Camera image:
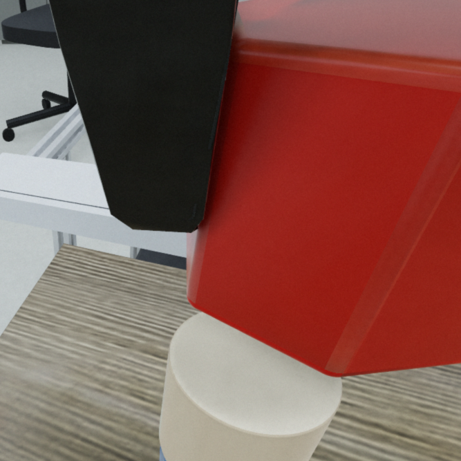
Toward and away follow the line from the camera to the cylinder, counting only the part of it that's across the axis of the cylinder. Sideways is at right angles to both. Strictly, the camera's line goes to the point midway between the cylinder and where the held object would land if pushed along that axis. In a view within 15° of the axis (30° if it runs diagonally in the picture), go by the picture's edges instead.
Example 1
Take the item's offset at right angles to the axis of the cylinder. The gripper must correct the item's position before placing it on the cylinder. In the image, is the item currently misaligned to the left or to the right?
To the right
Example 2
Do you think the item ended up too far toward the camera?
No
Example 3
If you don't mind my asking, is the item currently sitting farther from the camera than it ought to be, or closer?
farther
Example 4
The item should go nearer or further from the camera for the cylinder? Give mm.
Nearer, 6.1 mm.
